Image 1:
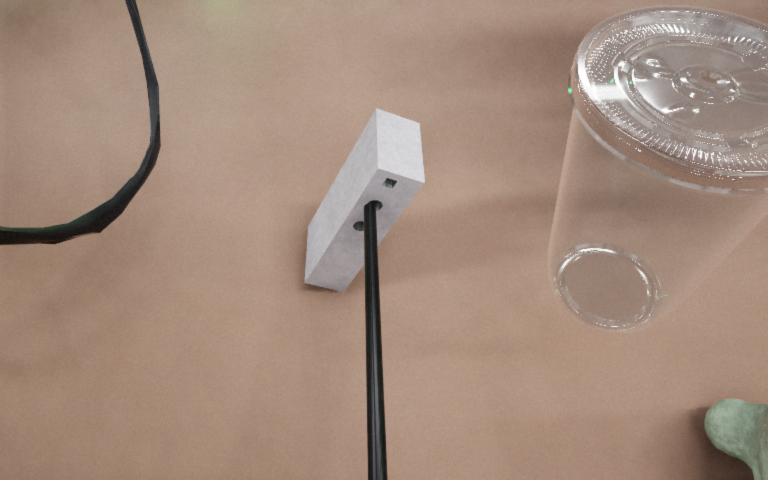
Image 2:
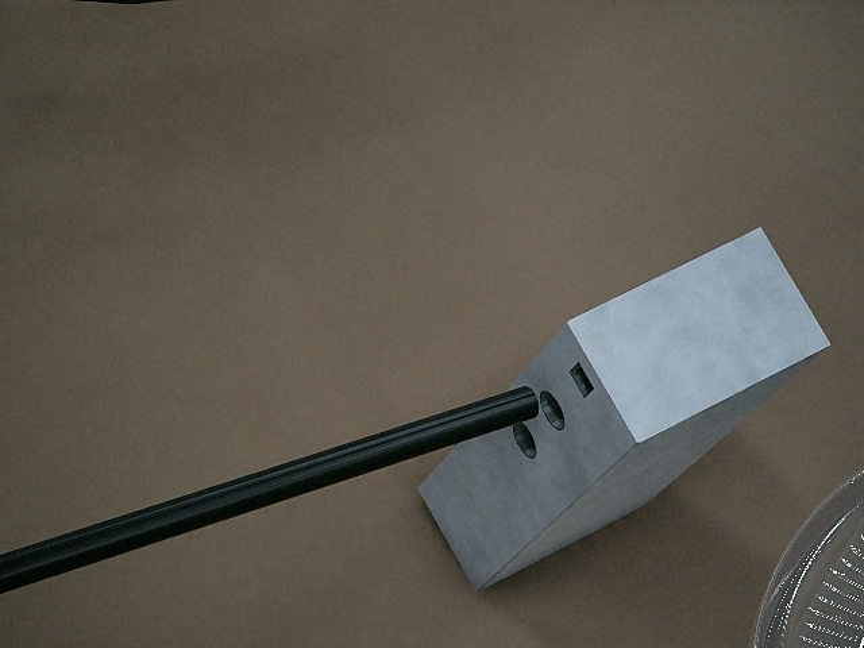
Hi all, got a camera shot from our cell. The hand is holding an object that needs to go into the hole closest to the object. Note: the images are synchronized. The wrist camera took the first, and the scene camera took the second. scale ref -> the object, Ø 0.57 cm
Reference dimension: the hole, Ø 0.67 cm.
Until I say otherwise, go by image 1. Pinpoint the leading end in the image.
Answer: [369, 208]
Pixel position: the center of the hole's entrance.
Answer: [374, 205]
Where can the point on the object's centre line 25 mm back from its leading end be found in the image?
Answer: [370, 241]
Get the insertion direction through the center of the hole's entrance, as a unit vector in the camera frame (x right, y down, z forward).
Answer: [-0.03, -0.78, 0.62]
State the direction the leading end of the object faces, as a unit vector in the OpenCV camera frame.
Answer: [-0.04, -0.62, 0.78]
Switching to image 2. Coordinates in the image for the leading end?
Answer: [528, 402]
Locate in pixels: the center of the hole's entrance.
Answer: [552, 410]
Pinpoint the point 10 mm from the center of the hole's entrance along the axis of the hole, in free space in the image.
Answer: [504, 434]
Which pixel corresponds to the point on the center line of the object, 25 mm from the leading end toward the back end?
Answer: [411, 440]
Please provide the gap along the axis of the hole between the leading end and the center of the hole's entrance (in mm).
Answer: 3.5 mm
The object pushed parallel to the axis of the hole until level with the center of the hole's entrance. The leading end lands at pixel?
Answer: [545, 394]
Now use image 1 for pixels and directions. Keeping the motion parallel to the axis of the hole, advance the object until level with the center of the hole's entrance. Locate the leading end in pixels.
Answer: [369, 202]
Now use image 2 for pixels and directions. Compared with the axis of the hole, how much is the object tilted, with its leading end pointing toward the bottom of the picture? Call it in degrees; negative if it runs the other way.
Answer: 7
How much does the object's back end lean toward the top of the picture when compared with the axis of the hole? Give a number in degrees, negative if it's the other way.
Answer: 7
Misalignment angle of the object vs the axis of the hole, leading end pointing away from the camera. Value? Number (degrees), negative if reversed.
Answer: 11
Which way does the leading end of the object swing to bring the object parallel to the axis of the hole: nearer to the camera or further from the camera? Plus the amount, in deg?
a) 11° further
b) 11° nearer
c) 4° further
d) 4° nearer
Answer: b
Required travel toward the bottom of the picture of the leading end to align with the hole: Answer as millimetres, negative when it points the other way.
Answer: 3.1
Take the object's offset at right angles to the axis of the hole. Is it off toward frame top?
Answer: Yes
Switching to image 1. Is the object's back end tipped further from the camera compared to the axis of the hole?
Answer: no
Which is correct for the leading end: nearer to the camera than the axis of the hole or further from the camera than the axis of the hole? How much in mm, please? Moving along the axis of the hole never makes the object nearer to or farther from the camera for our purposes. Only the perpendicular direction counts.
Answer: nearer, 2.0 mm
